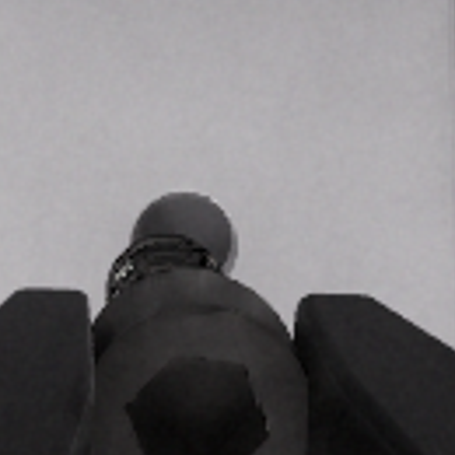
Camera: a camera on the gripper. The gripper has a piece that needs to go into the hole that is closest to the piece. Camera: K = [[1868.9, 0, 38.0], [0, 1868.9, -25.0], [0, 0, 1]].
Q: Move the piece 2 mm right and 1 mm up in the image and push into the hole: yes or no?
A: No. Swing the piece's rear end 3° left and 8° up in the image, pivoting on its leading end. Then make that move, and guide it straight in.
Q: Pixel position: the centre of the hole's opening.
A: (184, 244)
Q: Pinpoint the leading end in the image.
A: (164, 290)
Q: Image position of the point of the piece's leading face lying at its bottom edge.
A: (164, 349)
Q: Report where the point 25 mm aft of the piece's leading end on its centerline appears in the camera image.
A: (193, 402)
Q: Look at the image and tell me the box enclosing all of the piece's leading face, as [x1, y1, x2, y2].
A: [104, 231, 224, 349]
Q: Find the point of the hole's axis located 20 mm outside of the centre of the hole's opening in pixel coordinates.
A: (190, 264)
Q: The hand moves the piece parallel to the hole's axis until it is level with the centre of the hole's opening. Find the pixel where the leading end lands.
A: (160, 254)
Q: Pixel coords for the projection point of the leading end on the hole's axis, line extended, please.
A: (193, 277)
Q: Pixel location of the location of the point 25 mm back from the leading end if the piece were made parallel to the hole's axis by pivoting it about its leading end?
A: (169, 335)
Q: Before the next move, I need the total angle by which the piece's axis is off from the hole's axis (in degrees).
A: 9°
